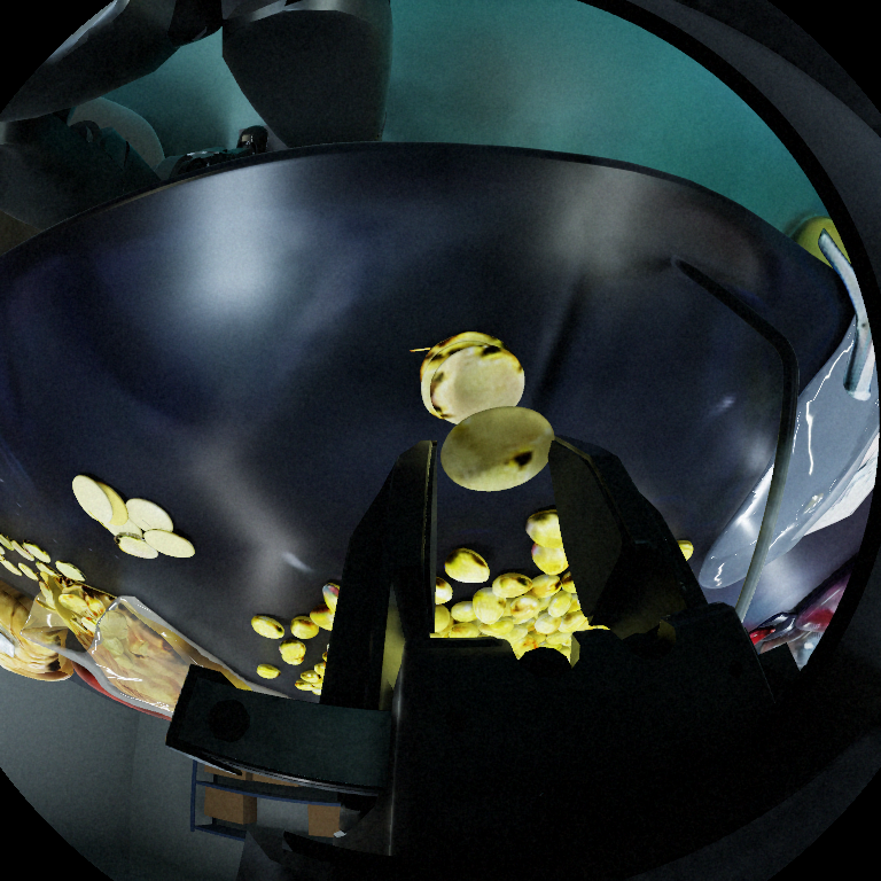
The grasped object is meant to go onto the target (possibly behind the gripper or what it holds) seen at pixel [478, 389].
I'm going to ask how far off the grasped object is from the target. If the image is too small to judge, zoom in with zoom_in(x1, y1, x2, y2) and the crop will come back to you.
zoom_in(390, 320, 610, 540)
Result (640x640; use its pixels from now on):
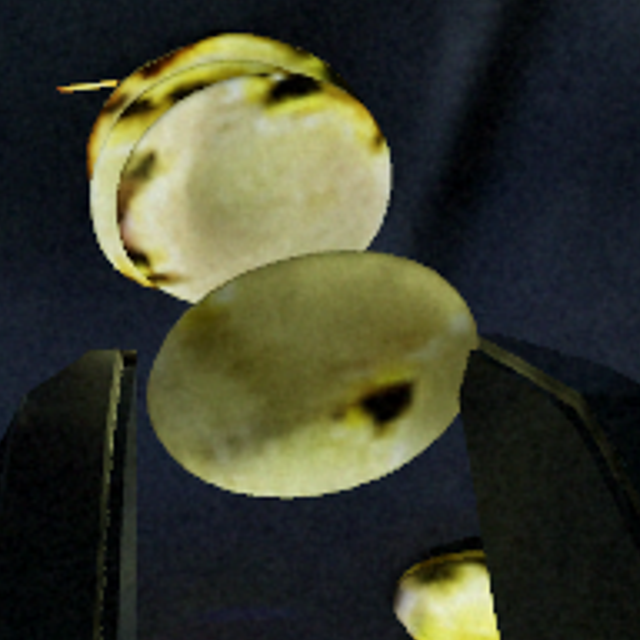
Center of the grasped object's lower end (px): [312, 370]
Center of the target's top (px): [256, 202]
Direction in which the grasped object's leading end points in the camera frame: [-0.10, -0.70, 0.71]
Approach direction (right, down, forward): [-0.10, -0.64, 0.76]
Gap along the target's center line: 0.0301 m
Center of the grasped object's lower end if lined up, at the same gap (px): [310, 368]
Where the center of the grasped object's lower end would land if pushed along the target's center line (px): [257, 205]

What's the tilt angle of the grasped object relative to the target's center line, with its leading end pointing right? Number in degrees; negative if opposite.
1

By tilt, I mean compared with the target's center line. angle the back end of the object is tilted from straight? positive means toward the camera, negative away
-4°

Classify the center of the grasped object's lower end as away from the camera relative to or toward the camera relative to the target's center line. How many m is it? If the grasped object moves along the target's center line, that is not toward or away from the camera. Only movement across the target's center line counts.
0.0004 m away

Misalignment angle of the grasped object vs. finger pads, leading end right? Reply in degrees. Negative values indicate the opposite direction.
-6
